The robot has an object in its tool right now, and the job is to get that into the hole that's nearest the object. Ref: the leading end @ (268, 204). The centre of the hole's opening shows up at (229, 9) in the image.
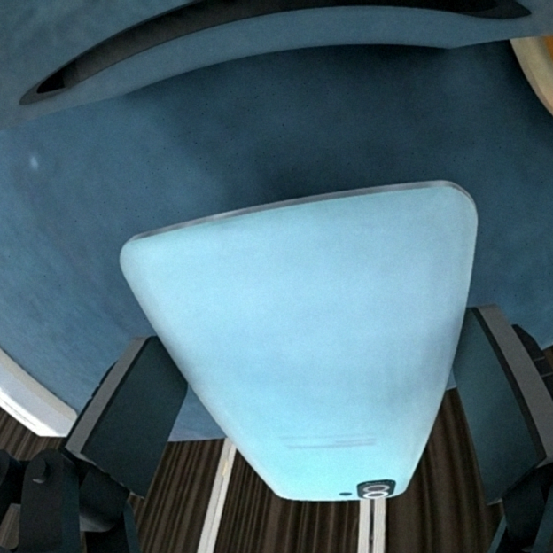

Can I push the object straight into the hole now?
Not yet. Tilt the object's tail end 5° to the left and 5° away from the viewer, pivoting on its leading end. Then push it straight in.
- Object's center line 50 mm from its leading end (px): (316, 387)
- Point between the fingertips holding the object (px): (307, 350)
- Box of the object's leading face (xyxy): [122, 175, 460, 243]
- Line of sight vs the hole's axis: 72°
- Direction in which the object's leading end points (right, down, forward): [-0.24, -0.82, -0.52]

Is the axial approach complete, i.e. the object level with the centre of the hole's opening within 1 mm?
No
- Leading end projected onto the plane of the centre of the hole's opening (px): (232, 9)
